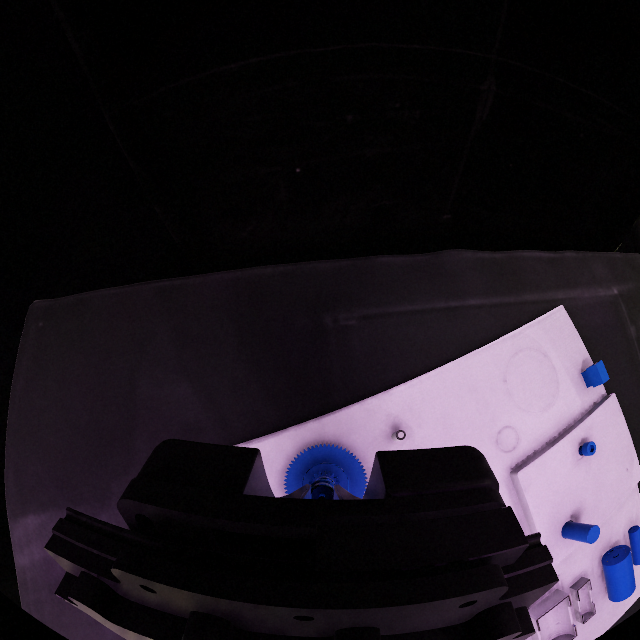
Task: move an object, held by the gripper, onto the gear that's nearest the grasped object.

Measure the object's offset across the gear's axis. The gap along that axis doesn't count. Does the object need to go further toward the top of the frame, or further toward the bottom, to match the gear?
Further toward the bottom

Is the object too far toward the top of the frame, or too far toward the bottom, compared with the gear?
Too far toward the top

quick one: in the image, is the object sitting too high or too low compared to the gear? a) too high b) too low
a

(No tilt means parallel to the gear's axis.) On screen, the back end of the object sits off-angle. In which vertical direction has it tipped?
Down

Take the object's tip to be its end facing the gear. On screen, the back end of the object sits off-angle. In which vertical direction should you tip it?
Up
